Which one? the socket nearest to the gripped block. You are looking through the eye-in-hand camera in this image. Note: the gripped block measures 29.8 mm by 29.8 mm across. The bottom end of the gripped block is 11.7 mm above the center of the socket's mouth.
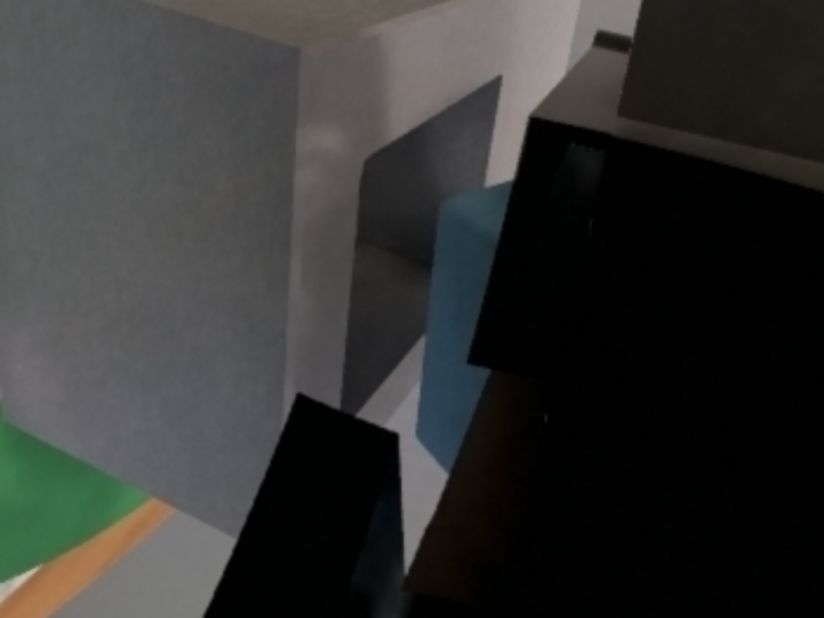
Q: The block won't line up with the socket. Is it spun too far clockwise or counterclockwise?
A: It's spun 3° too far counterclockwise.
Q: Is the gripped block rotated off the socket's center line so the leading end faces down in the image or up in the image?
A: up
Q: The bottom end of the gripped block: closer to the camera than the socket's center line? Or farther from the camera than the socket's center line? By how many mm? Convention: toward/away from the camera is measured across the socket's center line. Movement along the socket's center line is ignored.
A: farther, 4 mm
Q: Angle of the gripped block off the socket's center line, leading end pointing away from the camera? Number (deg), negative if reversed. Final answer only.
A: 22
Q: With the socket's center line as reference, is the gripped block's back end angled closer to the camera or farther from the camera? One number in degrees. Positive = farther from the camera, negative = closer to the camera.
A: -22
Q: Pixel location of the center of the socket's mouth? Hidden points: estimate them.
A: (428, 236)
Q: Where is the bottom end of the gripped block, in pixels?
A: (532, 277)
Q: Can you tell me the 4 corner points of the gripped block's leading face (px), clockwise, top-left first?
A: (435, 199), (642, 132), (595, 329), (410, 437)
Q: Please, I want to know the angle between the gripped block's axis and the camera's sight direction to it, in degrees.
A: 59°
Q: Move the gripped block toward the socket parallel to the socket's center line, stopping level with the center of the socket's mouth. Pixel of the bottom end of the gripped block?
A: (438, 244)
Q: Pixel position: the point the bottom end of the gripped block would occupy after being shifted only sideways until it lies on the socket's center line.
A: (526, 271)
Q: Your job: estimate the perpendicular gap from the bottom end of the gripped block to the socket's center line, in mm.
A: 4 mm
